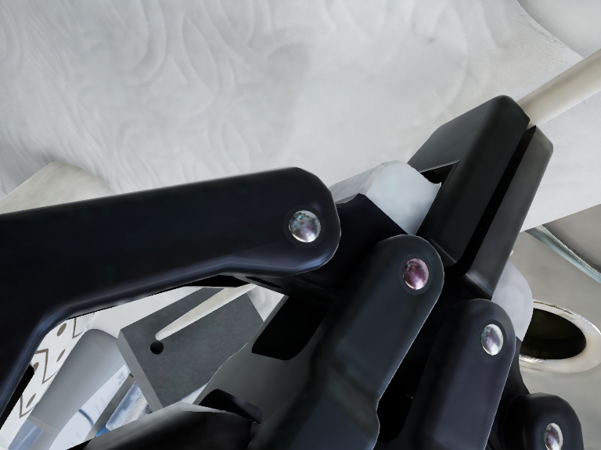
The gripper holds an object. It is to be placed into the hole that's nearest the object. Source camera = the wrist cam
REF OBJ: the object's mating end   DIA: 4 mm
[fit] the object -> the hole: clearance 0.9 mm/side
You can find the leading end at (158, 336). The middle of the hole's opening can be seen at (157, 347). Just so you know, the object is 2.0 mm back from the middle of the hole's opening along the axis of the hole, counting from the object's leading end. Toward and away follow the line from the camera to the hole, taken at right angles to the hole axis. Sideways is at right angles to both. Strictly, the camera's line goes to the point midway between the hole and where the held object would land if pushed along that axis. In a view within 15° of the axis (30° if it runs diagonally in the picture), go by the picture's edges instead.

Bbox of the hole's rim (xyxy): [150, 341, 163, 354]
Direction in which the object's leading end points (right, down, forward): [-0.58, 0.39, 0.71]
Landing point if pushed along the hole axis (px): (157, 337)
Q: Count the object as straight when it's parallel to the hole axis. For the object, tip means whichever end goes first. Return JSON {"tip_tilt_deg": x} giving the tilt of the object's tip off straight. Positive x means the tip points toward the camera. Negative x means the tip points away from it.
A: {"tip_tilt_deg": 5.8}
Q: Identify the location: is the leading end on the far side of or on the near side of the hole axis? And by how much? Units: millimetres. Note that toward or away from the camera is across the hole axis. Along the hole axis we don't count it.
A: Far side, 4 mm
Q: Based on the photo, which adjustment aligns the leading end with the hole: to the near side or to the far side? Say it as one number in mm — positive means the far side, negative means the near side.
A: -4
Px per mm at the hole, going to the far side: 2.3
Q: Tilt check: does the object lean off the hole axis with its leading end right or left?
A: Left
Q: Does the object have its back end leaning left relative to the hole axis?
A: No
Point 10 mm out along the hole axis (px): (160, 341)
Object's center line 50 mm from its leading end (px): (210, 305)
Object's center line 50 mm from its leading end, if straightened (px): (178, 301)
